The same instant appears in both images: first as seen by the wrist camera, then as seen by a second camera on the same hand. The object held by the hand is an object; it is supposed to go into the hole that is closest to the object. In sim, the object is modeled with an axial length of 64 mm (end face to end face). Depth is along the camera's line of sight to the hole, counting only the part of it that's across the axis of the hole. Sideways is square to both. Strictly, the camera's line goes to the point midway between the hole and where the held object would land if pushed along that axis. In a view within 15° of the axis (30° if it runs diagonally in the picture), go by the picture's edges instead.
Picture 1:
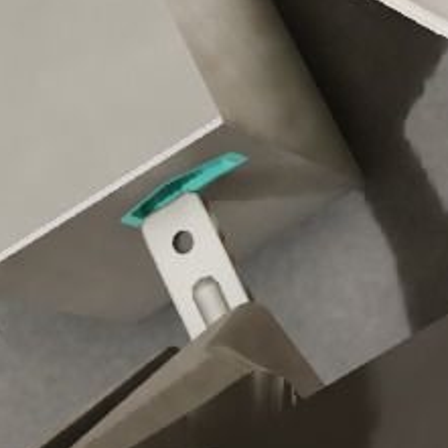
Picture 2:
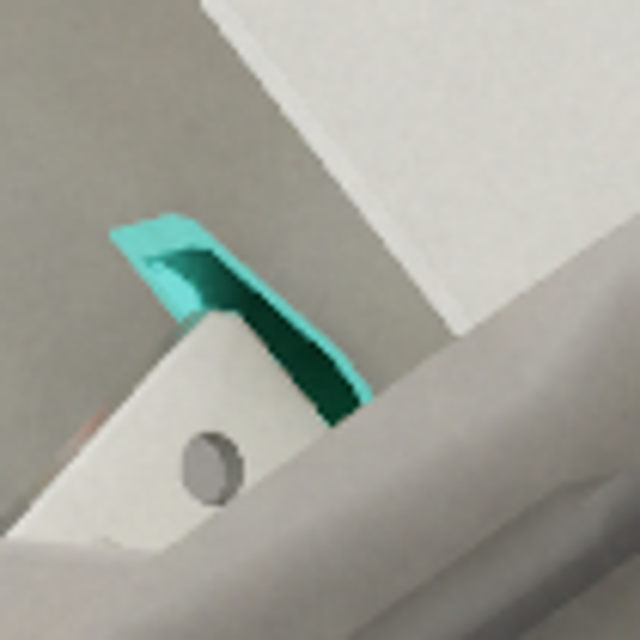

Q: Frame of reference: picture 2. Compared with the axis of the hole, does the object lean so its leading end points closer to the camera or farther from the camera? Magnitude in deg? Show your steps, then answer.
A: If it were straight, the object would be seen about 61° from end-on
It's seen about 61° from end-on
Its rear end leans 61 - 61 = 0°
=> 0 degrees
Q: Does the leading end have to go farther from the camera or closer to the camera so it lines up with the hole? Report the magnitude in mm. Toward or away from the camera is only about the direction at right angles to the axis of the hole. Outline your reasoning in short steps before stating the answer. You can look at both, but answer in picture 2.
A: Picture 2: leading end at (283, 377), hole at (292, 380)
Picture 1: leading end at (167, 203), hole at (179, 188)
Let g be the gap along the axis, d the offset away from picture 2's camera, and s the offset to the right in picture 2
s ≈ -0.3 mm
In picture 2 it looks 0.1 mm out along the axis: 0.88 g + 0.48 d = 0.1
In picture 1 it looks -1.6 mm across the axis (right is positive): 0.61 d + 0.79 s = -1.6
Solving: g = 1.3 mm, d = -2.2 mm
=> 2.2 mm farther
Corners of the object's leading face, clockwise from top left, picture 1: (135, 221), (194, 184), (199, 186), (140, 222)
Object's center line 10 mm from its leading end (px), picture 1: (211, 298)
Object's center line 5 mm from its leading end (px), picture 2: (185, 488)
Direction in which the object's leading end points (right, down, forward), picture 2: [0.59, -0.60, 0.54]
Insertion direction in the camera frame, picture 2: [0.60, -0.59, 0.54]
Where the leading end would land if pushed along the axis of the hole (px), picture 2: (310, 347)
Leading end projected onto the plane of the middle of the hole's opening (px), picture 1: (161, 190)
